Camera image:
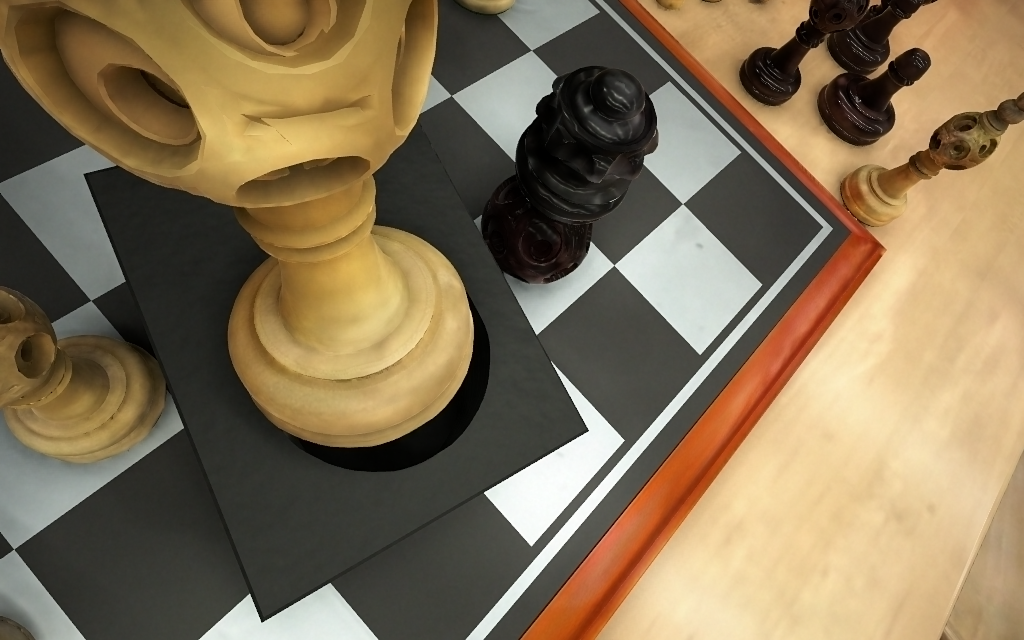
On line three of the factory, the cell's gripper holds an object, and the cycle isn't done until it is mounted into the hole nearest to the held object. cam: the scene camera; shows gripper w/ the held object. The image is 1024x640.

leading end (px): [364, 341]
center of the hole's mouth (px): [381, 353]
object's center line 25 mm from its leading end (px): [328, 239]
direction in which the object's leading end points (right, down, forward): [-0.07, 0.54, 0.84]
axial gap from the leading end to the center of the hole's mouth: 8 mm
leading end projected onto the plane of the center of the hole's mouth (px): [364, 353]
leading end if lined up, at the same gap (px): [382, 341]

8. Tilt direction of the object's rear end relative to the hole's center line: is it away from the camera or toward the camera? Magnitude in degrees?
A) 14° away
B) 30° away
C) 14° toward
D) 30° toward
A

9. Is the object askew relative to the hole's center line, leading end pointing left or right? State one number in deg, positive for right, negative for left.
10

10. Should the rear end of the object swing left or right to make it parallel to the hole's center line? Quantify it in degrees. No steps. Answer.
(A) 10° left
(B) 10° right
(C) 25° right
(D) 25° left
B
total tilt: 17°
